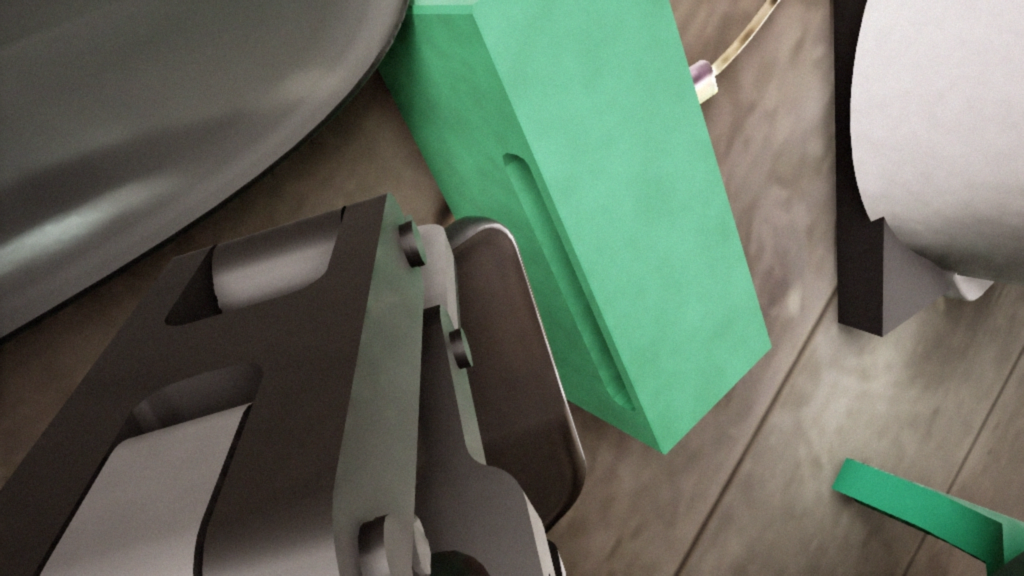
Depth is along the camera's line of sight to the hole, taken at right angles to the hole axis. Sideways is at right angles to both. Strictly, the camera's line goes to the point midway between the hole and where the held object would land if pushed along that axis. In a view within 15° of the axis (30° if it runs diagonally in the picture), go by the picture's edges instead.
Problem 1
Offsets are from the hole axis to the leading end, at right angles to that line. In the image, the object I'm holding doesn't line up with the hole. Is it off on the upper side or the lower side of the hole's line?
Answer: lower

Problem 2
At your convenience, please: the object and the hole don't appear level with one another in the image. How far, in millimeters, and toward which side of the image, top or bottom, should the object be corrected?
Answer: Toward the top, 5.3 mm

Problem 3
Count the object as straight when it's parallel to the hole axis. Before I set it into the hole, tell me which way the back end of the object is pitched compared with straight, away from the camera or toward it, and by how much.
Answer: Toward the camera by 12.6°

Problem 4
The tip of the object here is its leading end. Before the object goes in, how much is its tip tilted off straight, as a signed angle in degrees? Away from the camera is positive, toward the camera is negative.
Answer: +12.6°

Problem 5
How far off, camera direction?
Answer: 4.2 mm too close to the camera.

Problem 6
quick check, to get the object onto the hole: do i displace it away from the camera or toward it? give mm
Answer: away from the camera, 4.2 mm

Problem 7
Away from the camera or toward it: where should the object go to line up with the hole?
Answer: Away from it
